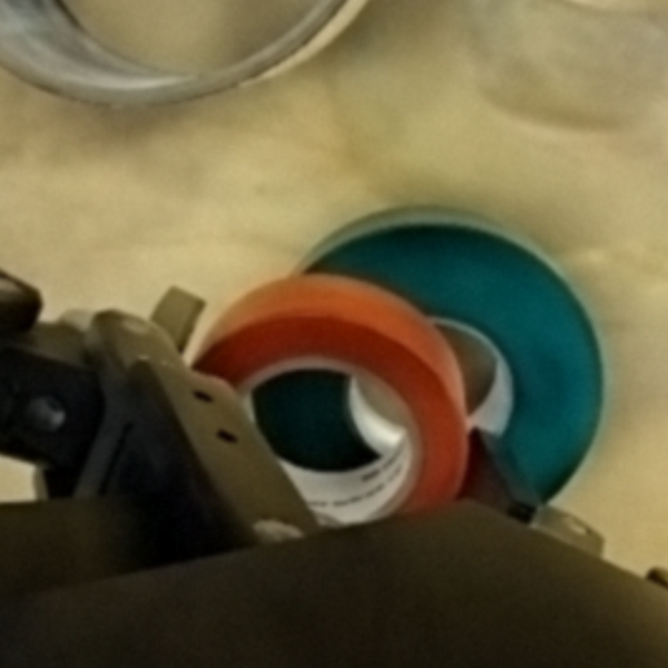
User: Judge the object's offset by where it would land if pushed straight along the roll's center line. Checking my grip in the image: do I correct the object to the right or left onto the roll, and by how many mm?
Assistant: Right, 20 mm
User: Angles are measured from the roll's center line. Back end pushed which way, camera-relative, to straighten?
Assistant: Toward the camera.
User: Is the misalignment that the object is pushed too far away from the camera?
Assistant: No
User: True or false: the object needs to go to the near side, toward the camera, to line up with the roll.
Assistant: False
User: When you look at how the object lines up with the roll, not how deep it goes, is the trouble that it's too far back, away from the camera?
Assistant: No
